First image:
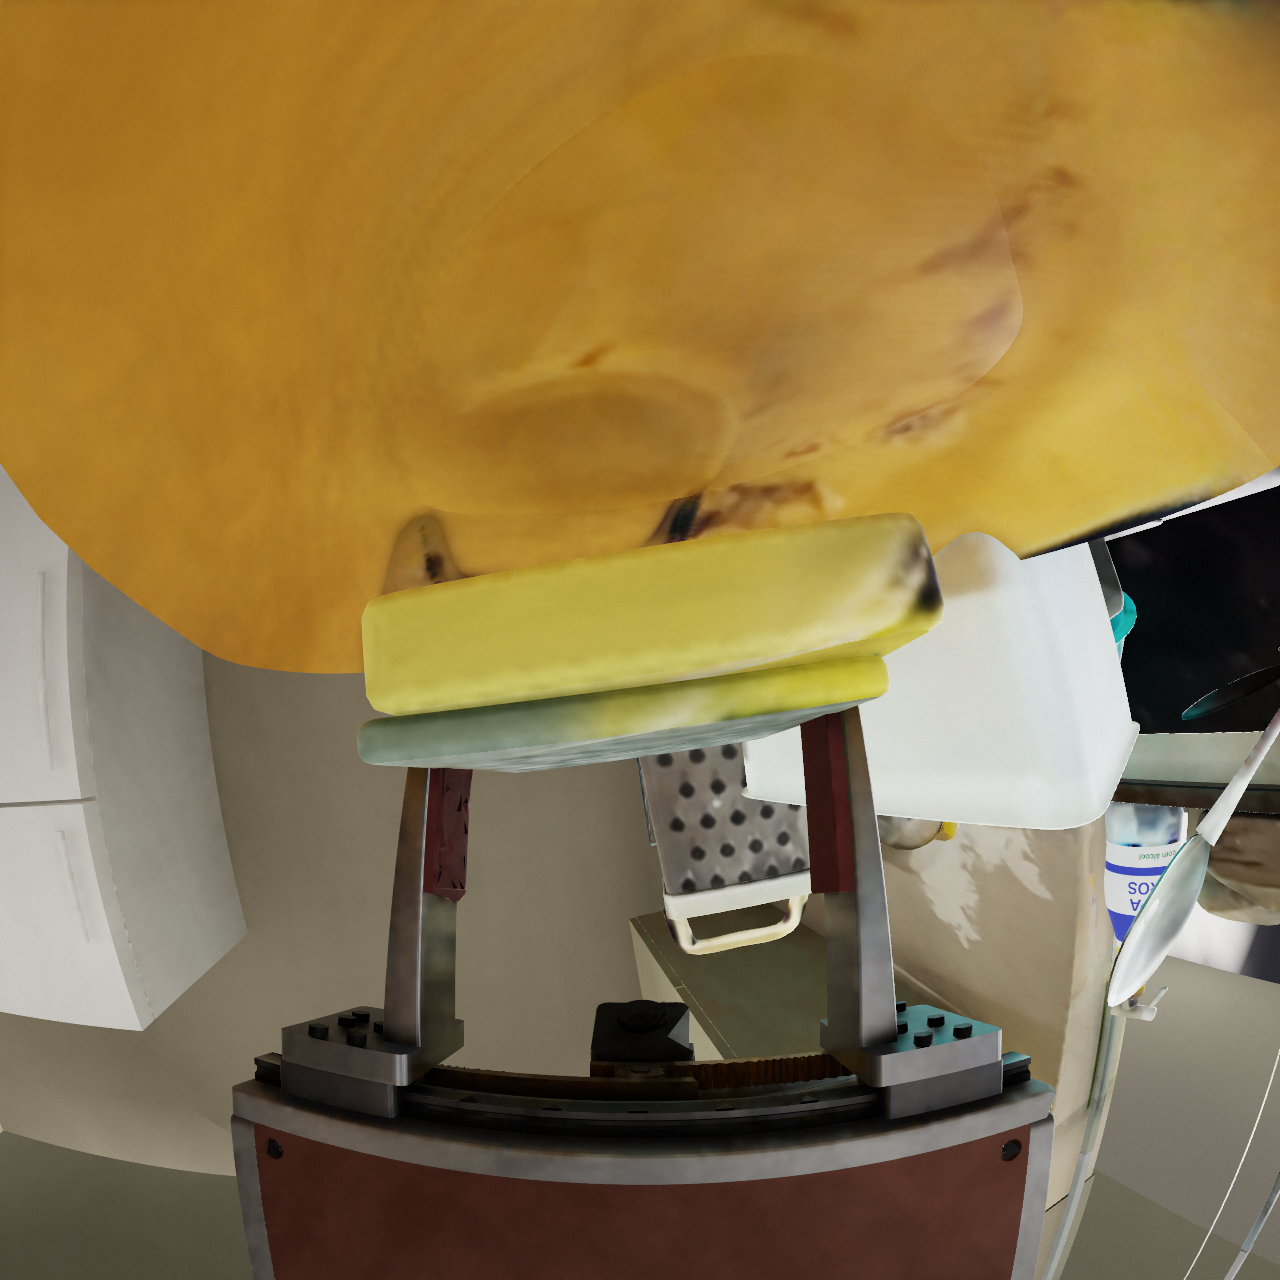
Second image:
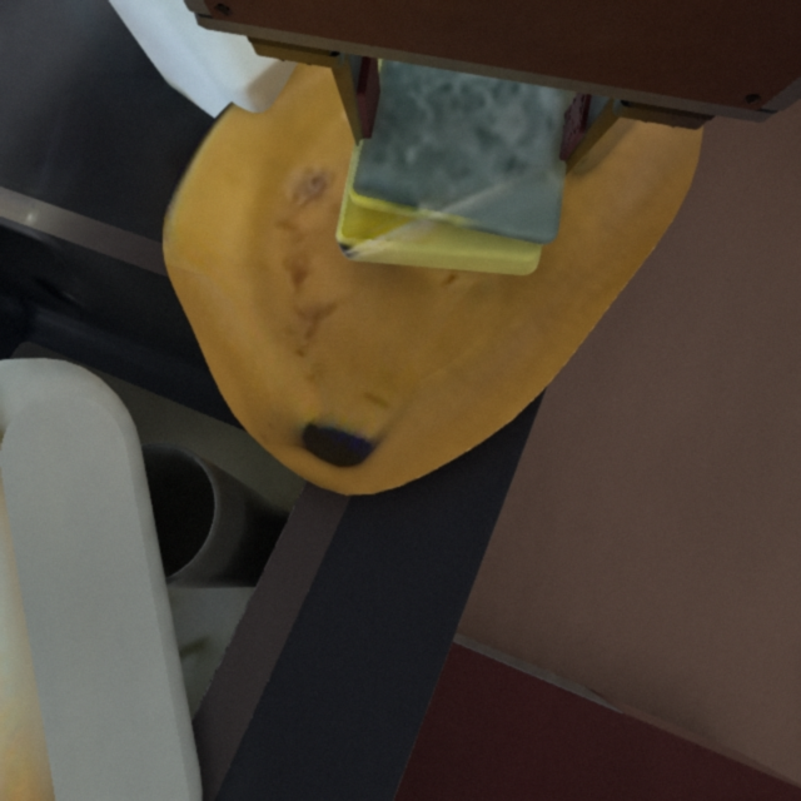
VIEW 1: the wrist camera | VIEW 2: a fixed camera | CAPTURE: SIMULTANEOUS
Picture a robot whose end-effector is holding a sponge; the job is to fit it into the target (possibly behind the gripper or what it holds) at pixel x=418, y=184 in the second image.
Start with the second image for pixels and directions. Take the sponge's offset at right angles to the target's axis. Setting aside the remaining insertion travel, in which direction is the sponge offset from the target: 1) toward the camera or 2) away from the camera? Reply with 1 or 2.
2

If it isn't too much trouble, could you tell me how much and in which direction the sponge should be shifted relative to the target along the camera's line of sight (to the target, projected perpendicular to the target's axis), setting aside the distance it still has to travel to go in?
12.6 mm toward the camera

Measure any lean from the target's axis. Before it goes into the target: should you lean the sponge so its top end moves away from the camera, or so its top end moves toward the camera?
away

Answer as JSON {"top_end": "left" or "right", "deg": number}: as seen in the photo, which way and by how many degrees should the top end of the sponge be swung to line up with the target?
{"top_end": "right", "deg": 1.9}

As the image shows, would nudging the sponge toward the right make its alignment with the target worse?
Yes
